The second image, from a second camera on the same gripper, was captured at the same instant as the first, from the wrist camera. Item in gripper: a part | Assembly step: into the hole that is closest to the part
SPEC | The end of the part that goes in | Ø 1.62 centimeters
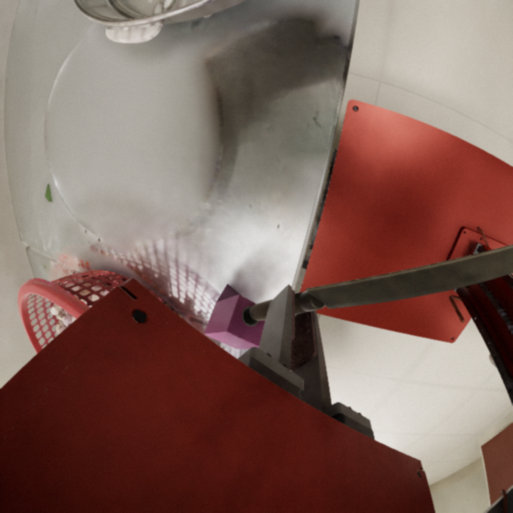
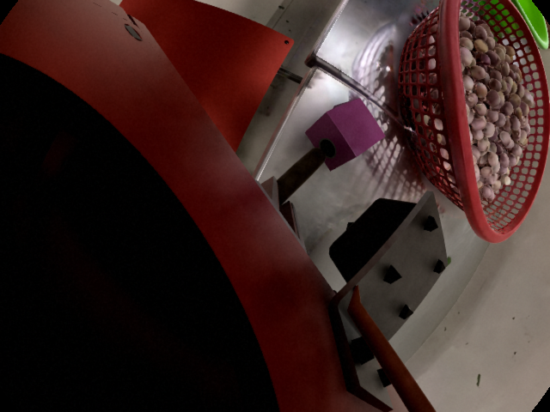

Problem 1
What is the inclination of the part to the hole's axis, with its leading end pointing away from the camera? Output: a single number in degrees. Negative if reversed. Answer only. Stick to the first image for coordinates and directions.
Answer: 11

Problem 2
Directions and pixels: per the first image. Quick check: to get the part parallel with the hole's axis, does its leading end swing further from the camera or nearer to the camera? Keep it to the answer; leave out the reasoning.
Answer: nearer

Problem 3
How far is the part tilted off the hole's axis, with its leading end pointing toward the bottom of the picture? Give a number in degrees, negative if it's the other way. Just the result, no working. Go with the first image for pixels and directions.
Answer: 0

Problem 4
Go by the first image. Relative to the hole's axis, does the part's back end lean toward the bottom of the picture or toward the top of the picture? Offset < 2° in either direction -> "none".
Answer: none
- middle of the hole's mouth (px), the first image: (250, 316)
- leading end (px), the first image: (256, 312)
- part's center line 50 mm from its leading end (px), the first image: (282, 307)
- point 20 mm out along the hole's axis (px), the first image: (262, 313)
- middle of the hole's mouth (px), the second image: (327, 148)
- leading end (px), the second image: (319, 154)
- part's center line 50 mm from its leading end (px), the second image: (285, 186)
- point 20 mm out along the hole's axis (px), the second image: (312, 157)
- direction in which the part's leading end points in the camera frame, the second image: [0.62, -0.62, 0.48]
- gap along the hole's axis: 1.0 cm
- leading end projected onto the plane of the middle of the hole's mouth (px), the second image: (326, 149)
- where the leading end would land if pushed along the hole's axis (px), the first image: (250, 313)
